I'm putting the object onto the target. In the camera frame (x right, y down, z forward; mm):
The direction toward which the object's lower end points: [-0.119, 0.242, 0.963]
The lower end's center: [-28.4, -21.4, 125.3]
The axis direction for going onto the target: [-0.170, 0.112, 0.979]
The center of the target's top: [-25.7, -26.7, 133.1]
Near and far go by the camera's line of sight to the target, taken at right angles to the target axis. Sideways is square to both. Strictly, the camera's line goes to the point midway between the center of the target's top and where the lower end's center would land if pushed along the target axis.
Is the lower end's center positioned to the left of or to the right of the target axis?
Left
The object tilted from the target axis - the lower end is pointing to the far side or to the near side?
Near side
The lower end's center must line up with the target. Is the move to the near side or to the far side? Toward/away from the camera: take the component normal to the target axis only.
Far side
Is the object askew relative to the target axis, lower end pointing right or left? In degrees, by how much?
Right, 2 degrees
